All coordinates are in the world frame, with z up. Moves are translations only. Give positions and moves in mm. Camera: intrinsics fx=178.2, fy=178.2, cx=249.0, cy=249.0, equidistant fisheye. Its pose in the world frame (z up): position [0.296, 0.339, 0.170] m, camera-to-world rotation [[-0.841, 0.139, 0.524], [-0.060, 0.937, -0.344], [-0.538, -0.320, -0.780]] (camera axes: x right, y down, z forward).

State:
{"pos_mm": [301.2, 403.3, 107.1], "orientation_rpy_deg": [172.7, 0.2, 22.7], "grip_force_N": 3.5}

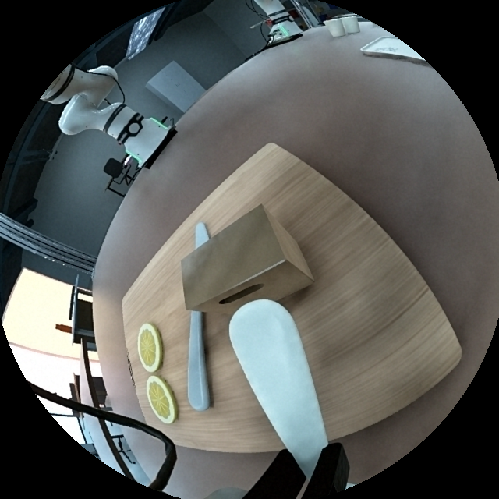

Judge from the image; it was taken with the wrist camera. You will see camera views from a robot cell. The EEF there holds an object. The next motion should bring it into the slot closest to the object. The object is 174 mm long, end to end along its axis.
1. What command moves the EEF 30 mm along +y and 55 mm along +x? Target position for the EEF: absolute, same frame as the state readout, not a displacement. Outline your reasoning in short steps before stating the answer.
Now at [301.2, 403.3, 107.1]
Move by [55.0, 30.0, 0.0]
x: 301.2 + 55.0 = 356.2
y: 403.3 + 30.0 = 433.3
z: 107.1 + 0.0 = 107.1
Answer: [356.2, 433.3, 107.1]
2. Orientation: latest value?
[172.7, 0.2, 22.7]
